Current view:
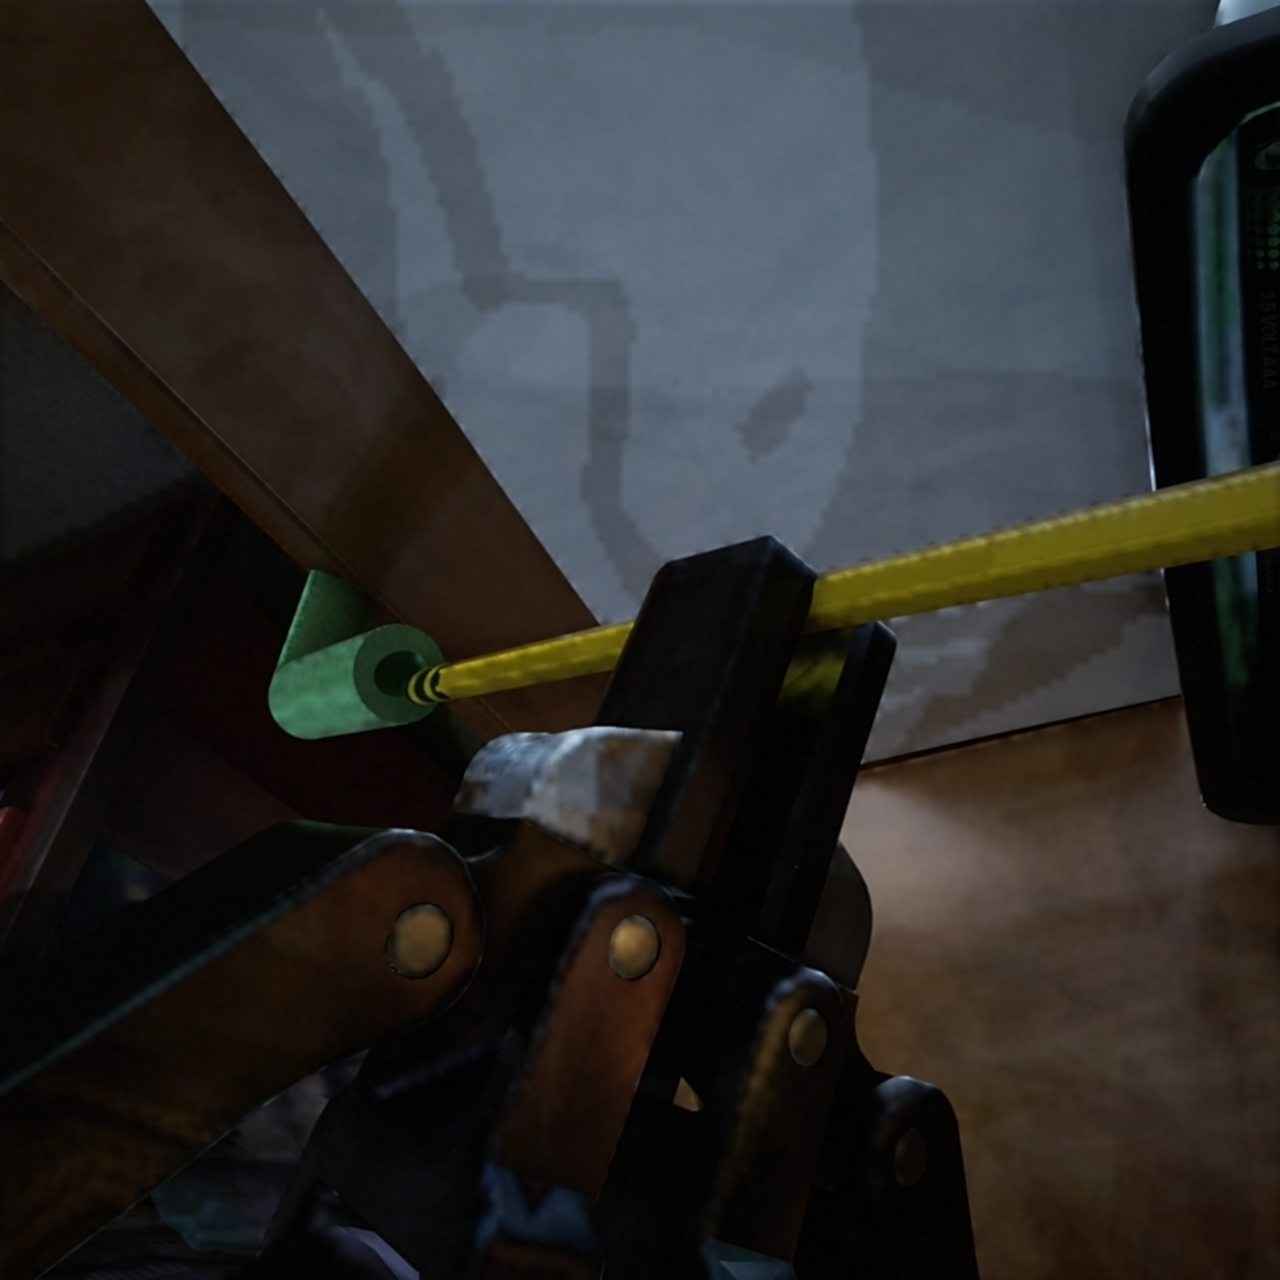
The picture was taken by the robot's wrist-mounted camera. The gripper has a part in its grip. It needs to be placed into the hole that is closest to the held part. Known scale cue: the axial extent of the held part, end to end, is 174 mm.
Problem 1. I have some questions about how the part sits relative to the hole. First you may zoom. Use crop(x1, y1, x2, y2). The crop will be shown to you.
crop(350, 630, 510, 790)
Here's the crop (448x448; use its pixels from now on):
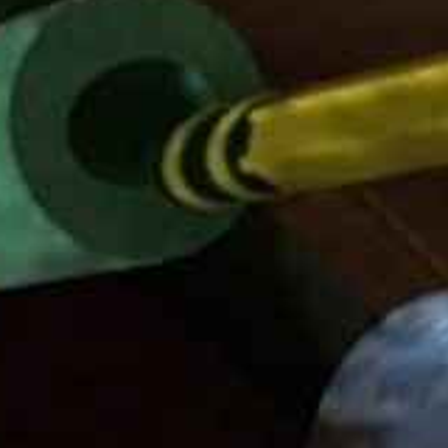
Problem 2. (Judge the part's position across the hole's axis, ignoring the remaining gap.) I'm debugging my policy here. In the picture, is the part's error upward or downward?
Downward
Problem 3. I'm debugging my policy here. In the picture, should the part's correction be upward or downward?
Upward
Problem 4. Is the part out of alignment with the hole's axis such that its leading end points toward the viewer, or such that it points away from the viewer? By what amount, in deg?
1 degree toward
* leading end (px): (203, 164)
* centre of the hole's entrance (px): (143, 122)
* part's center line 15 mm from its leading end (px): (309, 141)
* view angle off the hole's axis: 23 degrees
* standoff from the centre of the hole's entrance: 7.6 mm
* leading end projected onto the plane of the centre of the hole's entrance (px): (157, 174)
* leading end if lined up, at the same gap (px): (188, 110)
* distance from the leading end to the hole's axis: 3.7 mm
